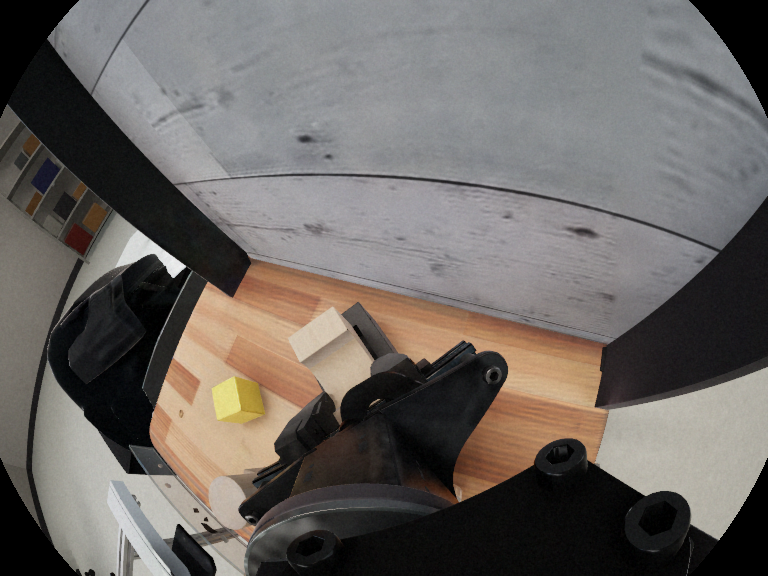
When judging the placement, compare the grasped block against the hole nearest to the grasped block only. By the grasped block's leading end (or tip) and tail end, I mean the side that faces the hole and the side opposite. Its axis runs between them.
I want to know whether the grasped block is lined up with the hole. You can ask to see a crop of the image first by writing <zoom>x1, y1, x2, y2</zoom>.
<zoom>230, 300, 470, 540</zoom>
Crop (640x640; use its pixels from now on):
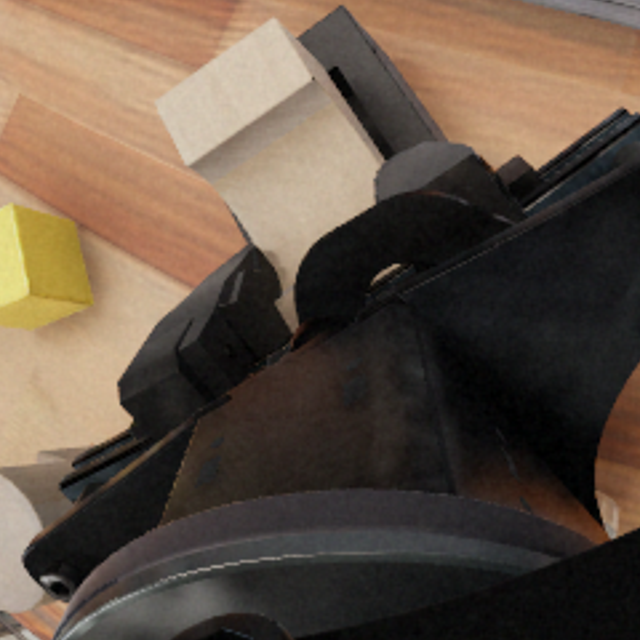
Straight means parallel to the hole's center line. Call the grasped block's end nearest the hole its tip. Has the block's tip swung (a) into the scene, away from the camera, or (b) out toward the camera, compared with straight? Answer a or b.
a
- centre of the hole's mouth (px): x=349, y=219
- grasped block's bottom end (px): x=337, y=213
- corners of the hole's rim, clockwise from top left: x=226, y=145, x=336, y=65, x=495, y=298, x=364, y=384
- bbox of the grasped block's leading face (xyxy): [216, 64, 478, 372]
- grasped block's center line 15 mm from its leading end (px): x=315, y=203
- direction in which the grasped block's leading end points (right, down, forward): [0.20, 0.42, 0.88]
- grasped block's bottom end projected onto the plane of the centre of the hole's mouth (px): x=348, y=218
